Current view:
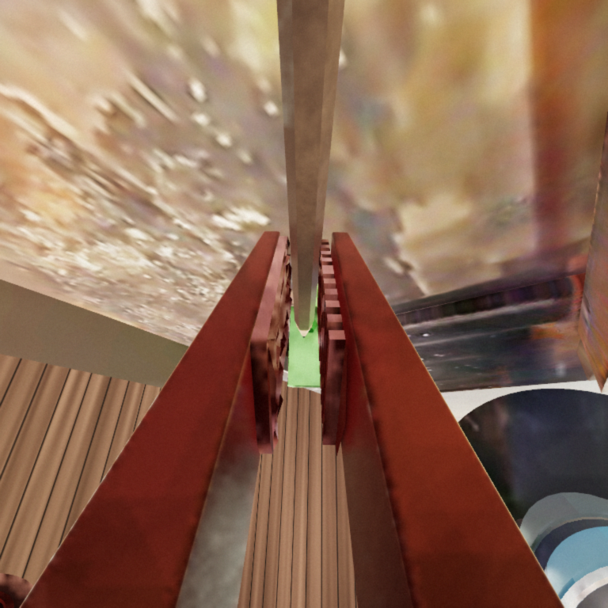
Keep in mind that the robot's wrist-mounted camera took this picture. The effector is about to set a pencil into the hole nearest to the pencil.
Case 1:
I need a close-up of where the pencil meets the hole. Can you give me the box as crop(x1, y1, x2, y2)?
crop(250, 290, 350, 390)
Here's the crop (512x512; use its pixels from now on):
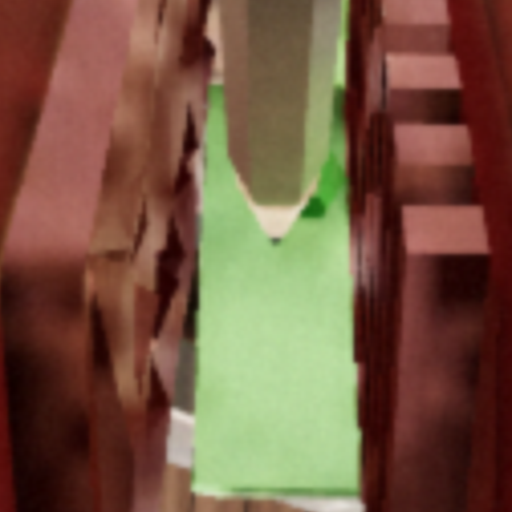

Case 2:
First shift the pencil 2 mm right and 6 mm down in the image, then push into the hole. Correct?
Not yet. That move goes the wrong way. Swing the pencil's rear end 9° down in the image, pivoting on its leading end. Move the pencil 2 mm right and 6 mm up in the image. Then guide it straight in.

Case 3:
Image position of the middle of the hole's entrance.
(297, 176)

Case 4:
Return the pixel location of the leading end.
(275, 242)

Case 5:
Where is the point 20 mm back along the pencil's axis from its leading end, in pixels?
(277, 152)

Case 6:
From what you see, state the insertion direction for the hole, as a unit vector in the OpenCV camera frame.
[0.01, 0.27, 0.96]

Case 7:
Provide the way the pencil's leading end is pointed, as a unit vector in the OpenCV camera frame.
[-0.01, 0.42, 0.91]

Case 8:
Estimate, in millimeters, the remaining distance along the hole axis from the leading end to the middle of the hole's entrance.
Unclear when looking along the axis: about 0 to 11 mm. A look from the side would settle it.

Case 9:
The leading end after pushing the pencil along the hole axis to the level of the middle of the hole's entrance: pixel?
(275, 243)

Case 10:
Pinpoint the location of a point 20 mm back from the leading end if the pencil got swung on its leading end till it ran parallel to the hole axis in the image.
(272, 196)
